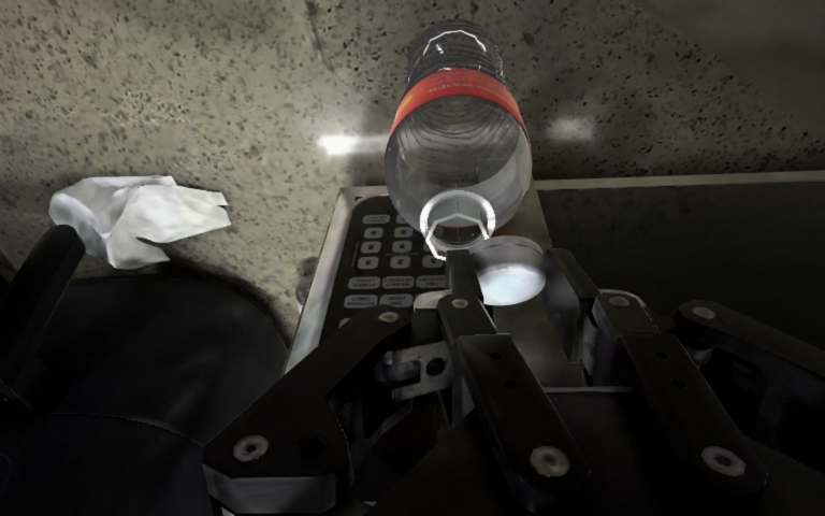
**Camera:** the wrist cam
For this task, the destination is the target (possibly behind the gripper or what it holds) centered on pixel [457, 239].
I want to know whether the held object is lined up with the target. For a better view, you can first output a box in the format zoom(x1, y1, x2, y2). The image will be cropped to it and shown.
zoom(380, 160, 620, 400)
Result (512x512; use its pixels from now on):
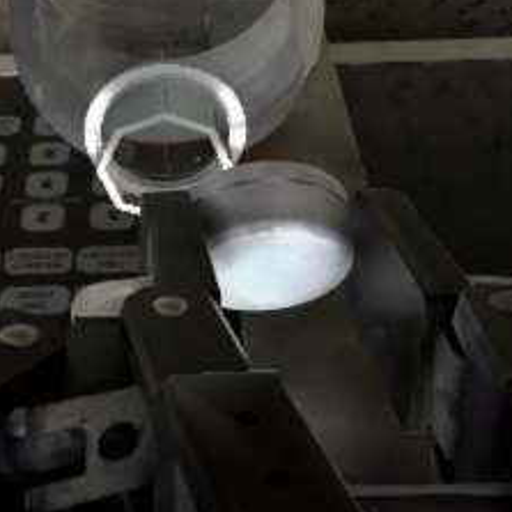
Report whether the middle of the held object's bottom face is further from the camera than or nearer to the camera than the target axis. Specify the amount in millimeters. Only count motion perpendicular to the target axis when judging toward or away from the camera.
3 mm further
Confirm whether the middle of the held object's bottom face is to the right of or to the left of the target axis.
right
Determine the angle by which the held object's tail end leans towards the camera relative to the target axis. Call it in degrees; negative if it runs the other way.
-17
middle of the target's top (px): (164, 169)
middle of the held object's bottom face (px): (259, 210)
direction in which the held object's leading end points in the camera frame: [-0.02, -0.83, 0.56]
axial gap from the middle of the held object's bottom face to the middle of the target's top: 10 mm
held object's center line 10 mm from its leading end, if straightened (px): (265, 250)
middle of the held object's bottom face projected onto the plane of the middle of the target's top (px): (254, 173)
